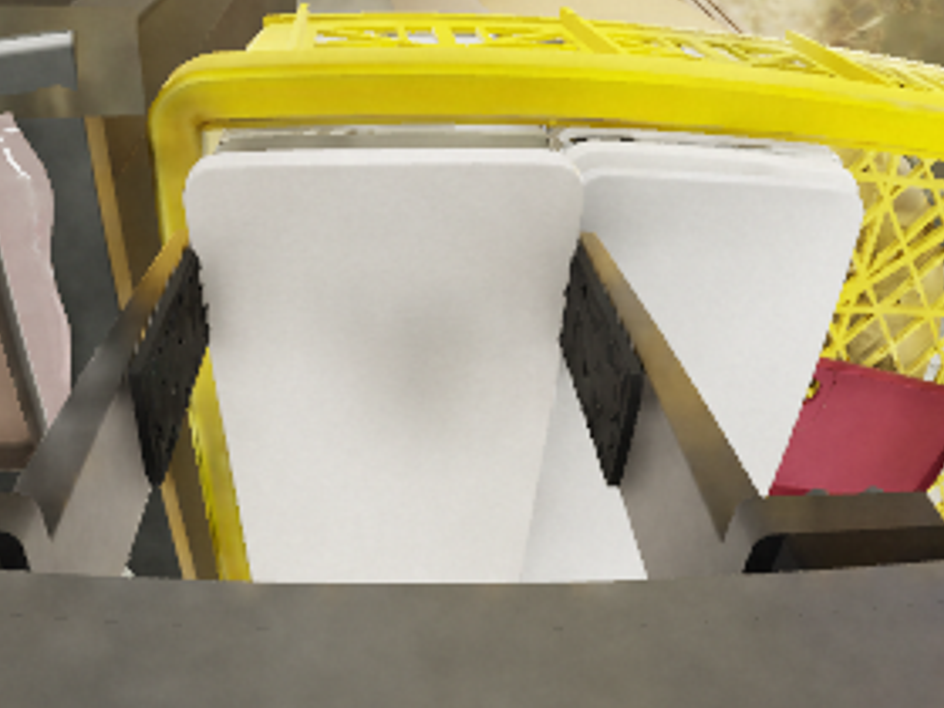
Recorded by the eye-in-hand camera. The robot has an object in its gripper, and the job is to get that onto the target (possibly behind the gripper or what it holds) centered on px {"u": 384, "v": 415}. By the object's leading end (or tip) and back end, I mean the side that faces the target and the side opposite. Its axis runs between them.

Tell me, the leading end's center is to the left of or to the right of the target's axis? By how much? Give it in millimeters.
Left, 0.2 mm

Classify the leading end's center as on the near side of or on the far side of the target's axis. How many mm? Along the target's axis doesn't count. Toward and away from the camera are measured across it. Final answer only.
Near side, 1.6 mm

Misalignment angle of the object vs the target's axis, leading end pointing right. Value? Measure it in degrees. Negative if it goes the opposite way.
2

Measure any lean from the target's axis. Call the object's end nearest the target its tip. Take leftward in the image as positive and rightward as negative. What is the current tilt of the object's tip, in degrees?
-2°

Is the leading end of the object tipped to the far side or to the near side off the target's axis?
Near side

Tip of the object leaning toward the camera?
Yes

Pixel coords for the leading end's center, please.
(385, 454)

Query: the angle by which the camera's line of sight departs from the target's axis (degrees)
39°

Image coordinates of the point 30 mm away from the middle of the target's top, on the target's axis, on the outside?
(387, 498)

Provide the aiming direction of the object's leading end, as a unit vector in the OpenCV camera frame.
[0.02, -0.68, 0.73]

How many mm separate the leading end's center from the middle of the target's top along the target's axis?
16.9 mm

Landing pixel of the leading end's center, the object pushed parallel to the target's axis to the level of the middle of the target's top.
(383, 410)

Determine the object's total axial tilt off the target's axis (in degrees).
4°
